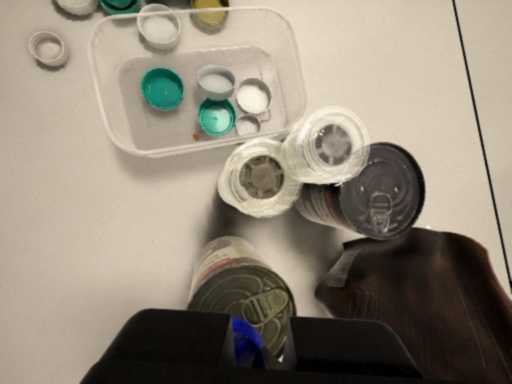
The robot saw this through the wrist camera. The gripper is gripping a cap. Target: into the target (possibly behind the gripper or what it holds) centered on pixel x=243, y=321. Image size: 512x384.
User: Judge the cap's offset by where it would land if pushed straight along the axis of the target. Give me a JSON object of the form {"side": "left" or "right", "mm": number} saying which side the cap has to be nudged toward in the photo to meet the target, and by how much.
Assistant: {"side": "right", "mm": 10.8}

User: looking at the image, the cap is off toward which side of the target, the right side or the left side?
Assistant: the left side

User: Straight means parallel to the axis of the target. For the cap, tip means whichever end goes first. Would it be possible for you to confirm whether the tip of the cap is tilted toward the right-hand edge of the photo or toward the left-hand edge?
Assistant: It is tilted toward the right-hand edge.

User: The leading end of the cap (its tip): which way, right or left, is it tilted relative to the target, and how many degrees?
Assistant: Right, 15.2°

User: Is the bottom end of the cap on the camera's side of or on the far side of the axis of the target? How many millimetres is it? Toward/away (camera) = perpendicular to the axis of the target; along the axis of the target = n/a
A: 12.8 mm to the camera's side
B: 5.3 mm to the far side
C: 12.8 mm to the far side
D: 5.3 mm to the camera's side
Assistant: B

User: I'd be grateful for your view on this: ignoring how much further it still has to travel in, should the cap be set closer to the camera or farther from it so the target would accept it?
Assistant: closer

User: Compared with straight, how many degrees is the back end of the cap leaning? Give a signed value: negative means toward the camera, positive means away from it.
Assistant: +8.7°

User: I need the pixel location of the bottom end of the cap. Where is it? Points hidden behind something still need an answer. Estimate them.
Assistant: [229, 344]

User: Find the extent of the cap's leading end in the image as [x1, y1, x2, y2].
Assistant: [197, 315, 262, 371]

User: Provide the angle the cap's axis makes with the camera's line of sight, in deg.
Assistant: 44.5°

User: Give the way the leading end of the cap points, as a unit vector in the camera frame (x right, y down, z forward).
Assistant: [0.03, -0.19, 0.98]

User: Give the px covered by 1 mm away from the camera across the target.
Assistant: 1.5

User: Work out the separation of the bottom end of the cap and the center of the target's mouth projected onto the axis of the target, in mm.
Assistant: 9.9 mm

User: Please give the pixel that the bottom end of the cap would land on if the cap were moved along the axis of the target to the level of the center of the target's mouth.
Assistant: [228, 334]
